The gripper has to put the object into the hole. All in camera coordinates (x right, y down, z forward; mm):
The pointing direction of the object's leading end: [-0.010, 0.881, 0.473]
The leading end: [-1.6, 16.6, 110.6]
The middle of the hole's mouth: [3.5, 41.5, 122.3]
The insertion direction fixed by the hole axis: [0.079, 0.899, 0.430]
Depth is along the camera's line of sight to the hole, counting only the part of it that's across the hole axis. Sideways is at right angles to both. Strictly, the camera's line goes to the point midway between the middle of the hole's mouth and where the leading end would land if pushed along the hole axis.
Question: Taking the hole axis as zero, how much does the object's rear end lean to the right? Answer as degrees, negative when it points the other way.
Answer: 5
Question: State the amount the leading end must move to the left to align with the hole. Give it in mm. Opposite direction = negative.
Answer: -2.9
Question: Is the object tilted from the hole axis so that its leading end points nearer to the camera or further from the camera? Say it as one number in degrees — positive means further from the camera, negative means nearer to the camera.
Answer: 3
